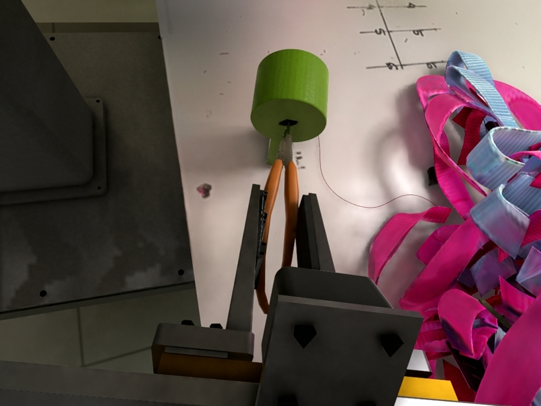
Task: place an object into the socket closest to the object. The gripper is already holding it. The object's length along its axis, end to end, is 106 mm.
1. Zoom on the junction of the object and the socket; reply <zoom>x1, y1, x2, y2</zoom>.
<zoom>230, 70, 330, 170</zoom>
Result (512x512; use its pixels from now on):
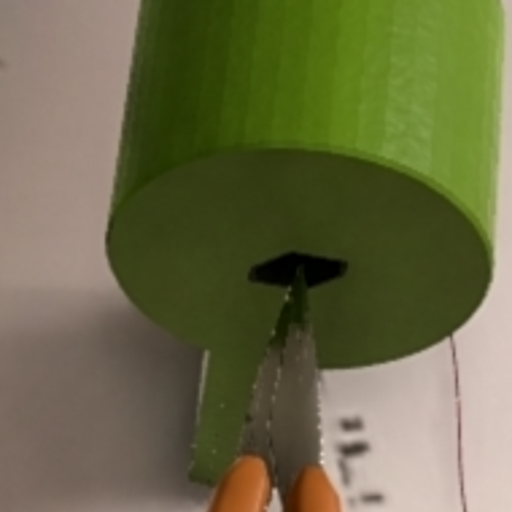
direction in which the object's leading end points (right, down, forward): [0.11, -0.94, 0.32]
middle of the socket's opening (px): (297, 271)

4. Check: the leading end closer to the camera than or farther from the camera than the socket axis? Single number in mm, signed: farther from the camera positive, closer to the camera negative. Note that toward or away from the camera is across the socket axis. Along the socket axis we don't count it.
-3.2

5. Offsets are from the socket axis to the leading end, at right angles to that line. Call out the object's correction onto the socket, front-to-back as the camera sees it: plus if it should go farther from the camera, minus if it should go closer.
+3.2 mm
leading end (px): (300, 262)

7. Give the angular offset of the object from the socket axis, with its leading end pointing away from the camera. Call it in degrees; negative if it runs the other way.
-1
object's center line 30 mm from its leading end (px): (275, 503)

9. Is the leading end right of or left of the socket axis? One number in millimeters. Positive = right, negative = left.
0.2
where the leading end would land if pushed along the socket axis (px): (301, 255)
